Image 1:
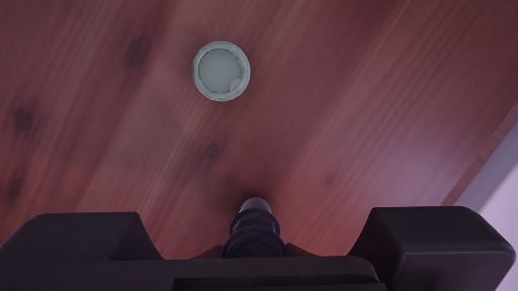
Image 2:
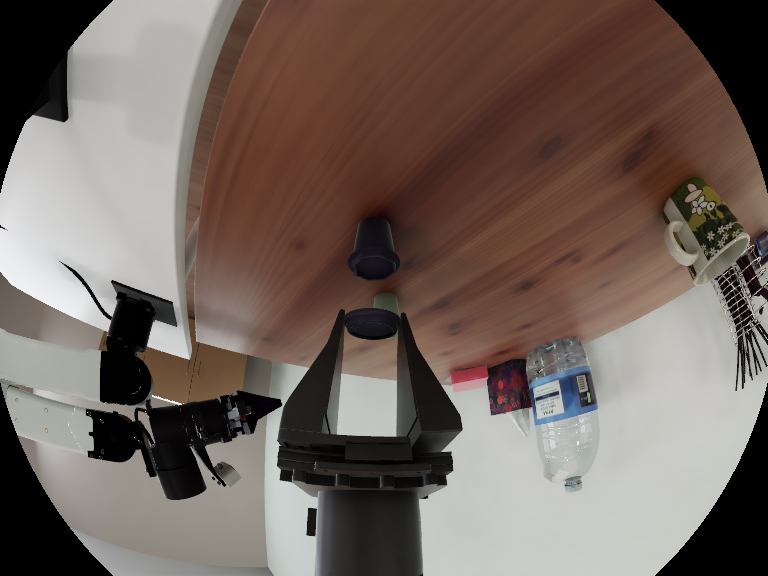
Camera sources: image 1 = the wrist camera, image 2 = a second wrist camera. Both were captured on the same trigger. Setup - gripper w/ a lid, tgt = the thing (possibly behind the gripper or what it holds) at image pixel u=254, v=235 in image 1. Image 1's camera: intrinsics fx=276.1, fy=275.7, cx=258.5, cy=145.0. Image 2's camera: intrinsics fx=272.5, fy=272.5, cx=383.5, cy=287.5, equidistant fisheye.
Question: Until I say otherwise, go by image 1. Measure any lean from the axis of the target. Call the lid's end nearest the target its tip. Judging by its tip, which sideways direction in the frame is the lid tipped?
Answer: Left
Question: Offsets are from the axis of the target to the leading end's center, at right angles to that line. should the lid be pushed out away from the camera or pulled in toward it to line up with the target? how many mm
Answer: pushed out away from the camera, 7.1 mm
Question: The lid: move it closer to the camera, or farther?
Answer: Farther
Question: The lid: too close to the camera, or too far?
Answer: Too close
